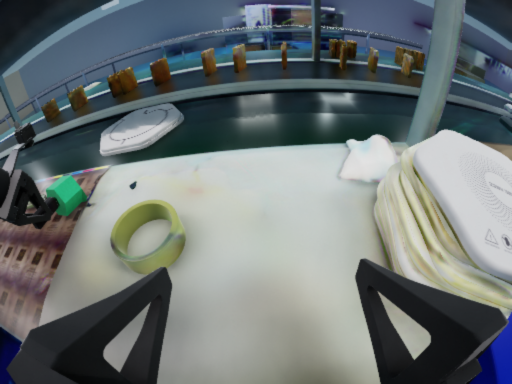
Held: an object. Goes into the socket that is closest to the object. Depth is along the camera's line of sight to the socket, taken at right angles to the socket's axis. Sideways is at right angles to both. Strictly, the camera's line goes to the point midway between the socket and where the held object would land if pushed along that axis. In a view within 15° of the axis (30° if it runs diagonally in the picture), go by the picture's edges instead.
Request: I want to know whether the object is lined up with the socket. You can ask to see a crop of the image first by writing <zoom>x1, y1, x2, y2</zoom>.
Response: <zoom>0, 160, 100, 260</zoom>
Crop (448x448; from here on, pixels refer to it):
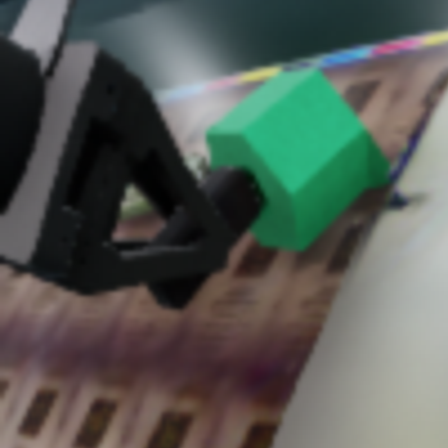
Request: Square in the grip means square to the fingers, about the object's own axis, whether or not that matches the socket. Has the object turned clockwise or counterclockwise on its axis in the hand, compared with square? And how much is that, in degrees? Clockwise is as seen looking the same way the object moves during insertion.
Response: Hard to tell from this view: probably between 16° clockwise and 20° counterclockwise. I'd look again from closer, or from another side.
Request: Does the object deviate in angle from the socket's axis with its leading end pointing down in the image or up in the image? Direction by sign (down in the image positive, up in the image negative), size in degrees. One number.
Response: -5
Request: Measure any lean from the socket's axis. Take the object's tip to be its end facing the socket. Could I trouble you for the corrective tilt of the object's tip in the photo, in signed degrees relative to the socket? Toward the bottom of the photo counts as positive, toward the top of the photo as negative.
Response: +5°
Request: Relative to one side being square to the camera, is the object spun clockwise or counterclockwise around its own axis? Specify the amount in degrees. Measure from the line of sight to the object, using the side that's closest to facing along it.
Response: Can't tell exactly from this view: somewhere between 54° clockwise and 18° clockwise. A closer look or another angle would help.
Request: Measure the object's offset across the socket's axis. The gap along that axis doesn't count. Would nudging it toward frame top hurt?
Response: Yes
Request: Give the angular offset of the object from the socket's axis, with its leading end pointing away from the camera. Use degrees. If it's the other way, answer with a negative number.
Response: 0
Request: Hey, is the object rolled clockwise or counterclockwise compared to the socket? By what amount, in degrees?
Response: Hard to tell from this view: probably between 15° clockwise and 22° counterclockwise. A closer look or another angle would help.
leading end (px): (243, 185)
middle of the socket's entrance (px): (251, 192)
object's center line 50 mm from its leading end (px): (166, 276)
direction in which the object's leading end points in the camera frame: [0.06, -0.61, 0.79]
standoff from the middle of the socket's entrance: 1 mm
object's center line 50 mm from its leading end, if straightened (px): (158, 266)
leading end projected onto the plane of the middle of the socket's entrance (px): (245, 183)
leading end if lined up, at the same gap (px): (249, 194)
